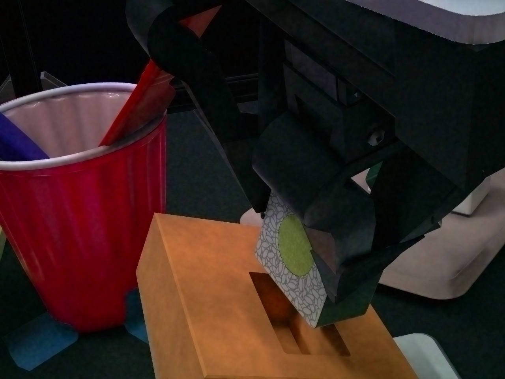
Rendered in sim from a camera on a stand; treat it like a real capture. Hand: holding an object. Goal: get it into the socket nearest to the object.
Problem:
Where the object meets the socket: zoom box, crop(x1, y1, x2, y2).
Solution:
crop(220, 199, 400, 379)
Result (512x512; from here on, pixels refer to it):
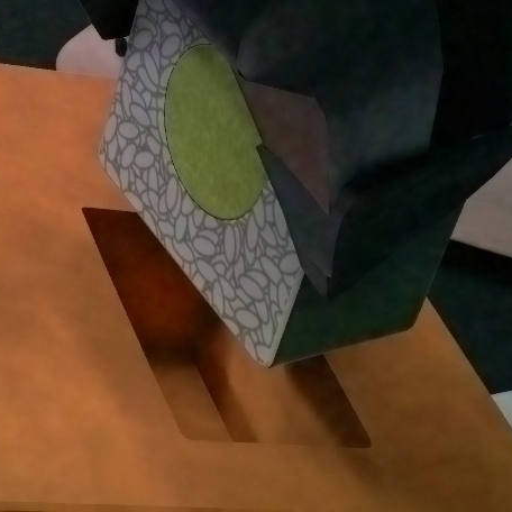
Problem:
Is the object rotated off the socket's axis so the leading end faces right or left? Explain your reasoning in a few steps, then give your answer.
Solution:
Leading end at (247, 246)
10 mm back along its center line: (271, 179)
If it were straight, that would be at (279, 176)
The difference has a component of 6.4 px left
At about 9.04 px/mm, that's 6.4 / 9.04 = 0.7 mm
Its back end leans asin(0.7 / 10) = 4° that way, so its leading end points right
Answer: right
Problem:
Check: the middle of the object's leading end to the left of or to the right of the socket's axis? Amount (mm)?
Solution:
left, 0.7 mm
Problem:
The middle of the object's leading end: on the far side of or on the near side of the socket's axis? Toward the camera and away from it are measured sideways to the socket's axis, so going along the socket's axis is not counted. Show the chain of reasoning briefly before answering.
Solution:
Leading end at (247, 246), socket at (219, 321)
Gap along the axis ≈ 13.4 mm
Pushed straight in, it lands at (206, 336)
Its miss has a component of 19.3 px to the near side
Scale that way ≈ 4.73 px/mm
Offset = 19.3 / 4.73 = 4.1 mm
Answer: near side
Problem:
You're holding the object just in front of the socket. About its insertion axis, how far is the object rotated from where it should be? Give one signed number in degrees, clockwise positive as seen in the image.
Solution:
-14°
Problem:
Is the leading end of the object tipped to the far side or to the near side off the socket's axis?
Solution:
far side
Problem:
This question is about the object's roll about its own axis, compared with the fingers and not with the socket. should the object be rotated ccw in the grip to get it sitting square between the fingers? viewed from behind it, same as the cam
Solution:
no
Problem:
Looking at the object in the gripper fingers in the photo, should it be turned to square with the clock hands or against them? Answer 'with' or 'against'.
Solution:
with
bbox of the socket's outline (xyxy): [77, 206, 376, 448]
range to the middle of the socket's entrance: 23.1 cm
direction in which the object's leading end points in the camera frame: [-0.22, 0.83, 0.52]
